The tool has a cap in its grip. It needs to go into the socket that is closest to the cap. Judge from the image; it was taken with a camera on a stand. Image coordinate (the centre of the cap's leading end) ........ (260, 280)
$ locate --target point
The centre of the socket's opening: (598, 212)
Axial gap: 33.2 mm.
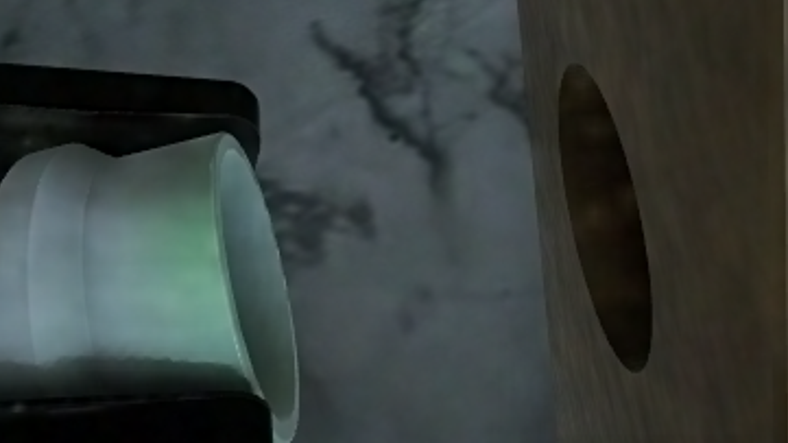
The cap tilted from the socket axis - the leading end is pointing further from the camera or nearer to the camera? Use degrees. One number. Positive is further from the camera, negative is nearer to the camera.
-4
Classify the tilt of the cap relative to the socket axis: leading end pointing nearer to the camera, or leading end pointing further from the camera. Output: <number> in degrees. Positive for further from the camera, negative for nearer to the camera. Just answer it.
-4
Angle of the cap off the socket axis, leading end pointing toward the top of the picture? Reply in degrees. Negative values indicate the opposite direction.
5
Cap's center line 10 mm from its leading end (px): (150, 313)
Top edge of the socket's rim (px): (568, 65)
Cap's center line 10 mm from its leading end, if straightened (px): (147, 304)
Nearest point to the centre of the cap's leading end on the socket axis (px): (260, 284)
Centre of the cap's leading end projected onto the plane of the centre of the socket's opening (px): (597, 209)
